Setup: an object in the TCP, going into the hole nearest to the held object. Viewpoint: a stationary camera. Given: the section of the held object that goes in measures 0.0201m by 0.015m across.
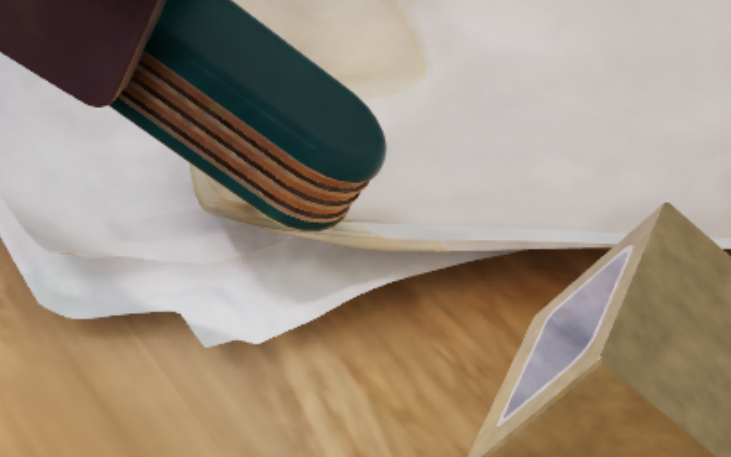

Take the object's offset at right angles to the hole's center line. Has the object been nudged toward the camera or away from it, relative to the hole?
Away from it

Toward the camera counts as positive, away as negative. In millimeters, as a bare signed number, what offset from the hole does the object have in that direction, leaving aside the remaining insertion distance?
-21

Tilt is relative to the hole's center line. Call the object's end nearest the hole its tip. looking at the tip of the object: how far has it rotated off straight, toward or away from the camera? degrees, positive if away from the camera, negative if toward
-2.7°

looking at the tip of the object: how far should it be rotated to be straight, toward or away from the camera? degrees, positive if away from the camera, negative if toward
+2.7°

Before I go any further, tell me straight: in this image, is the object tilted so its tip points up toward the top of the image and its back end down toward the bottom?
Yes

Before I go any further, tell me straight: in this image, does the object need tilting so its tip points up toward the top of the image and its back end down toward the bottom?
No

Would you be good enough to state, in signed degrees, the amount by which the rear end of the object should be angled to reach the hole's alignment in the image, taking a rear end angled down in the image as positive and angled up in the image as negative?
-3.3°
